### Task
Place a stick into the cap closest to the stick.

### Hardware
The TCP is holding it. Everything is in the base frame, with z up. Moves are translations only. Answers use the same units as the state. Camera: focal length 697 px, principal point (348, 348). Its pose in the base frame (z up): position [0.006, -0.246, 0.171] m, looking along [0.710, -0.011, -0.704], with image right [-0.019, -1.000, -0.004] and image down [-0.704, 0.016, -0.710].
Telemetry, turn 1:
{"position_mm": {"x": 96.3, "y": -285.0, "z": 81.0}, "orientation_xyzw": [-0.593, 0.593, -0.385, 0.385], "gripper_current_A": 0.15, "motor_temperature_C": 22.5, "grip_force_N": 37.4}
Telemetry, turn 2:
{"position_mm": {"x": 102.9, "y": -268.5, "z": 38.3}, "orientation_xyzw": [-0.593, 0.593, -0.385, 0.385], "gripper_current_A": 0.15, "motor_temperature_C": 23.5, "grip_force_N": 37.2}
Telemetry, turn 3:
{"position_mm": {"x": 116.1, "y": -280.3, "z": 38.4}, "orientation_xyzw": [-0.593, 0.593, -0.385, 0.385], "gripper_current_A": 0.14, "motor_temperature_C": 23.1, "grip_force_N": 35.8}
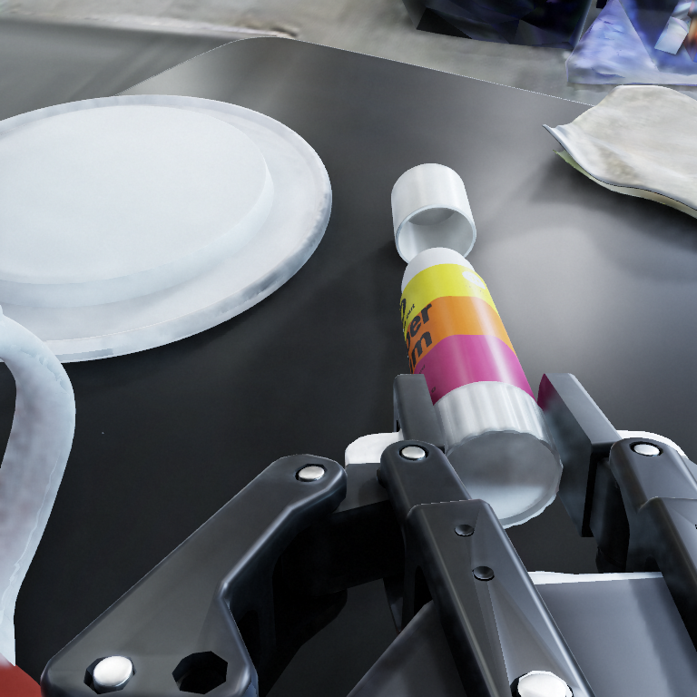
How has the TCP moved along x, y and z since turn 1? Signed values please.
{"x": 19.8, "y": 4.7, "z": -42.6}

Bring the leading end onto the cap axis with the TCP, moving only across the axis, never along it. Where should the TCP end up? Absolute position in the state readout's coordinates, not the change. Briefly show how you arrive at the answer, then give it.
Now at {"x": 116.1, "y": -280.3, "z": 38.4}
Move by {"x": 0.0, "y": -2.0, "z": 0.5}
x: 116.1 + 0.0 = 116.1
y: -280.3 - 2.0 = -282.3
z: 38.4 + 0.5 = 38.9
Answer: {"x": 116.1, "y": -282.3, "z": 38.9}
